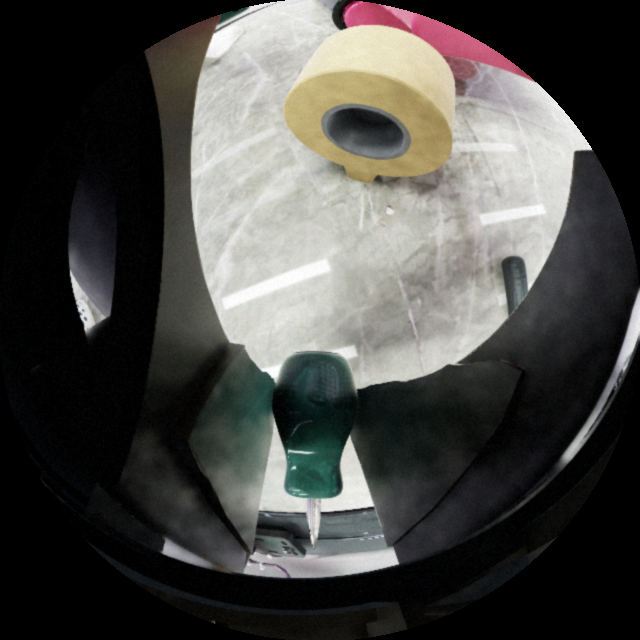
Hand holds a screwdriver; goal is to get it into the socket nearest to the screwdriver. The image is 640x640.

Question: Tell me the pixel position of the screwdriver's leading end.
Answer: [316, 352]
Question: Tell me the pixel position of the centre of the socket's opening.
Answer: [365, 134]
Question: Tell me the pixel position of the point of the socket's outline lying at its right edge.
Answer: [403, 147]
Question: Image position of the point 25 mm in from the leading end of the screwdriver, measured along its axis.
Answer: [315, 411]
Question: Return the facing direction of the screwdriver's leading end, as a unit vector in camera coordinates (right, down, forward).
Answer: [0.02, -0.96, 0.29]
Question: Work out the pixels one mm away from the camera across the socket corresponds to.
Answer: 1.2
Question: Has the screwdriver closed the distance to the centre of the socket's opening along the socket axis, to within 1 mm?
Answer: no
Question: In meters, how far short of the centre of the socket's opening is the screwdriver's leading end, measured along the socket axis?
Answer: 0.1019 m
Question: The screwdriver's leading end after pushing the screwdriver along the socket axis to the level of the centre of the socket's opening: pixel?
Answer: [379, 138]
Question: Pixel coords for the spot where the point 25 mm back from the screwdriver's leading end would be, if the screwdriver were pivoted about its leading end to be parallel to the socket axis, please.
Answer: [301, 400]
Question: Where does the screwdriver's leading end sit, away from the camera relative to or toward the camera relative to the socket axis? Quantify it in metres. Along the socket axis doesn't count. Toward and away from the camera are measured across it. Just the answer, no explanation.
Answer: toward, 0.0003 m
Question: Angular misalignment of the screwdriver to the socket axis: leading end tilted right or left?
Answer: left
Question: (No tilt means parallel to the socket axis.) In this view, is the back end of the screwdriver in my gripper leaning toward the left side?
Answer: No
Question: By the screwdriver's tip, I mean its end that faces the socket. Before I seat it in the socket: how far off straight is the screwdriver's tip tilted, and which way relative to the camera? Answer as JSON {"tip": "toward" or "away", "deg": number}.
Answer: {"tip": "away", "deg": 29}
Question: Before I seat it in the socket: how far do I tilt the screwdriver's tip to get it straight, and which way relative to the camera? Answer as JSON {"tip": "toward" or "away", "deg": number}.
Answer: {"tip": "toward", "deg": 29}
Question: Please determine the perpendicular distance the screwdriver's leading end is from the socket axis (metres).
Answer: 0.0068 m
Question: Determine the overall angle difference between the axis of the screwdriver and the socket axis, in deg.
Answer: 32°
